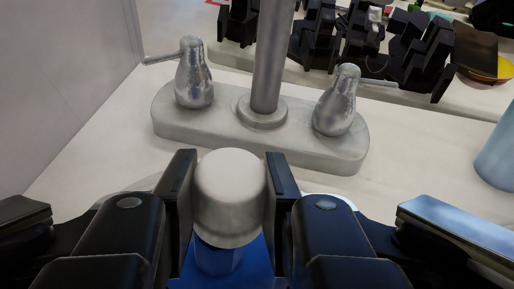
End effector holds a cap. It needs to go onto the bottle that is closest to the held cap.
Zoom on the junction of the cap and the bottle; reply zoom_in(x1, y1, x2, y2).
zoom_in(160, 139, 310, 289)
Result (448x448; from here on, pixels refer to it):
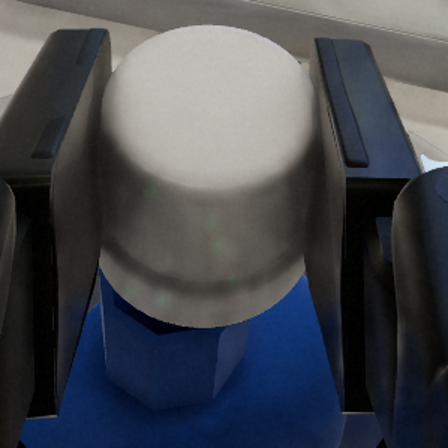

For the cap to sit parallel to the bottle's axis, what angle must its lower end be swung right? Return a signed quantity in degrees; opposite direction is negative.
0

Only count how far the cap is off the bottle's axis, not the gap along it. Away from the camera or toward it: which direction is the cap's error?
Toward the camera.

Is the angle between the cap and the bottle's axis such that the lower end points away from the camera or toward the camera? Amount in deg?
Away, 1 deg
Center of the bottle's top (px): [175, 271]
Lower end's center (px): [204, 224]
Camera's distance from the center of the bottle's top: 12.8 cm
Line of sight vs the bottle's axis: 30 deg
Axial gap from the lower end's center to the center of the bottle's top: 14 mm
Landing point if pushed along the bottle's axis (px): [200, 286]
